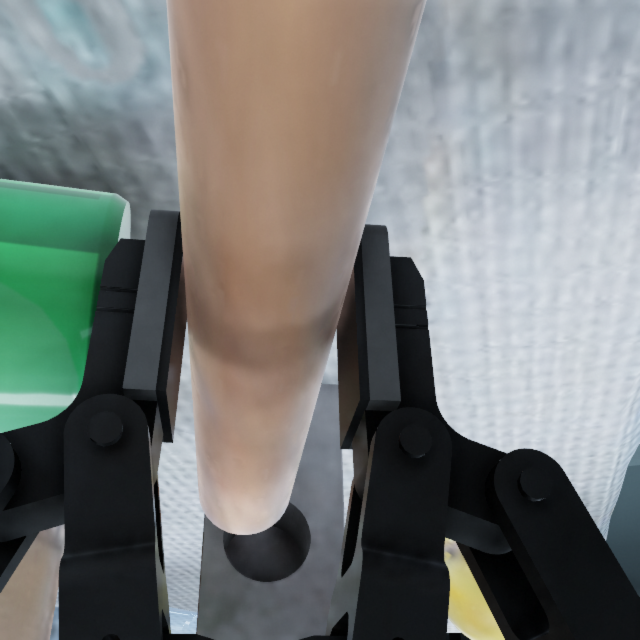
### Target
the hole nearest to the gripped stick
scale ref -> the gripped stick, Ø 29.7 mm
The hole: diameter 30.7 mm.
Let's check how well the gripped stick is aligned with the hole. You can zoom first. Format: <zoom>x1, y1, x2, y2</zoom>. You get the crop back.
<zoom>60, 280, 400, 620</zoom>
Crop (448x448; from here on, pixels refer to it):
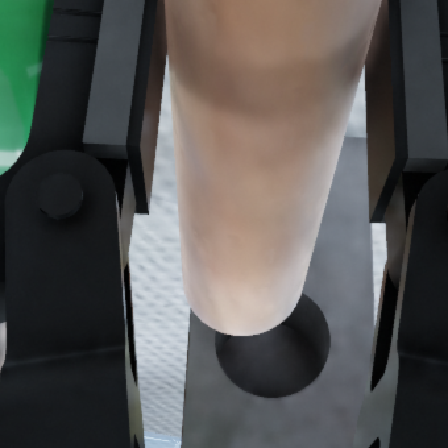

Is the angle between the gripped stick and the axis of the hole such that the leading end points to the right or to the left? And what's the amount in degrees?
0.4 degrees left

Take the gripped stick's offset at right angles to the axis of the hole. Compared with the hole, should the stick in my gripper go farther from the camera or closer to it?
It should go closer to the camera.

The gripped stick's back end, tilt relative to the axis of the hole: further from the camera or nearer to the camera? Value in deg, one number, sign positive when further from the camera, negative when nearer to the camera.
-1.5

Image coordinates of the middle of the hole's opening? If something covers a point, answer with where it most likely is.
(273, 339)

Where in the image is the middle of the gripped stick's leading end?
(243, 279)

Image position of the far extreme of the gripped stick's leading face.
(251, 223)

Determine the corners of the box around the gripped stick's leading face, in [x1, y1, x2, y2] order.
[183, 224, 301, 337]

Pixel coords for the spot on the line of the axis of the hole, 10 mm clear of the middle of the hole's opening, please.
(275, 328)

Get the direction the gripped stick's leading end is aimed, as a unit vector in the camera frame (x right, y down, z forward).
[-0.12, 0.51, 0.85]

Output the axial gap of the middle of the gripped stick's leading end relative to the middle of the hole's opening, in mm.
24.1

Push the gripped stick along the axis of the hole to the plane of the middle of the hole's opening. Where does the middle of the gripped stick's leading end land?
(240, 309)
